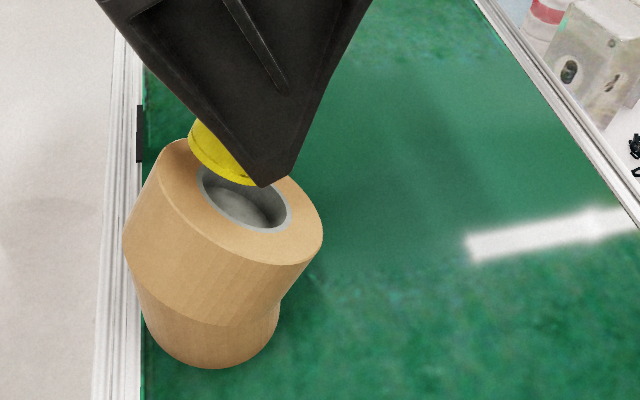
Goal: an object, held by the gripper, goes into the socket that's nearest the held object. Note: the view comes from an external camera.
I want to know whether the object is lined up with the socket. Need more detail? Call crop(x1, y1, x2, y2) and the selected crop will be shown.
crop(60, 70, 300, 310)
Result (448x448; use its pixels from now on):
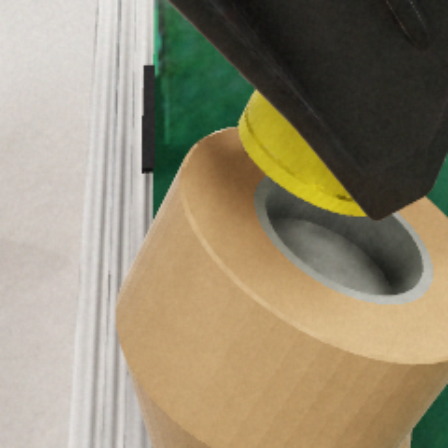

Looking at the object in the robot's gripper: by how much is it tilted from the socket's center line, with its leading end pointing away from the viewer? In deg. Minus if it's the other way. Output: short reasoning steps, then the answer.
If it were straight, the object would be seen about 61° from end-on
It's seen about 62° from end-on
Its rear end leans 62 - 61 = 1° away from the viewer, so its leading end points toward the viewer
So: -1

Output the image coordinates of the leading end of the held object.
(317, 160)

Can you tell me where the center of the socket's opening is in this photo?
(347, 233)

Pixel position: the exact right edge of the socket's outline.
(421, 277)

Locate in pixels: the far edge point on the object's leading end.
(338, 129)

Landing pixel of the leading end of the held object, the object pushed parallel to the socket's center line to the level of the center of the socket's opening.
(292, 204)

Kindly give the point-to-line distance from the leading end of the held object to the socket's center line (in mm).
11.8 mm
